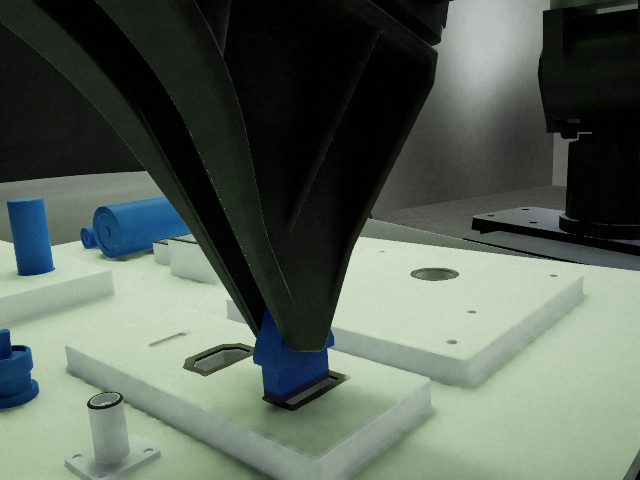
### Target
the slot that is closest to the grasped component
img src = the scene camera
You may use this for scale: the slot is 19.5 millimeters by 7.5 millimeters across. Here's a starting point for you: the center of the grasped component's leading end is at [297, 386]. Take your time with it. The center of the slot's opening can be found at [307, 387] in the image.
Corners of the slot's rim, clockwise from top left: [272, 397], [319, 371], [339, 378], [292, 405]
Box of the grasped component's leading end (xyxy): [264, 371, 329, 403]
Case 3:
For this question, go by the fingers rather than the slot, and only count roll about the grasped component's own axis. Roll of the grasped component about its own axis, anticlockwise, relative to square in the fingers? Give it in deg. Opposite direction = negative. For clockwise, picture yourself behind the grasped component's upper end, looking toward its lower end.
-2
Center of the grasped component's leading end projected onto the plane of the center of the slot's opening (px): [298, 393]
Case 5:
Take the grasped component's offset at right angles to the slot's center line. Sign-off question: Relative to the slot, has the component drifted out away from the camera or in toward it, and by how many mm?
In toward the camera, 3 mm
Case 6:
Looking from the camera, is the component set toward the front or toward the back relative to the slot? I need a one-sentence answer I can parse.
It is set toward the front.
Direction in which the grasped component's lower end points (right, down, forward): [0.07, 0.98, 0.21]
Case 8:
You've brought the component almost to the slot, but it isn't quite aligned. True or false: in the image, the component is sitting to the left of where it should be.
True
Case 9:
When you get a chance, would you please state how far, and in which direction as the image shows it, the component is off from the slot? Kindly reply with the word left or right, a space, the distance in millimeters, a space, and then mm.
left 2 mm
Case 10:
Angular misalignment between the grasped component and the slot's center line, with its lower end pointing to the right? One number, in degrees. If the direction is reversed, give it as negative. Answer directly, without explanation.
1
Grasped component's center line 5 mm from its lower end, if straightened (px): [296, 369]
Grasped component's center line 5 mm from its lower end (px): [296, 369]
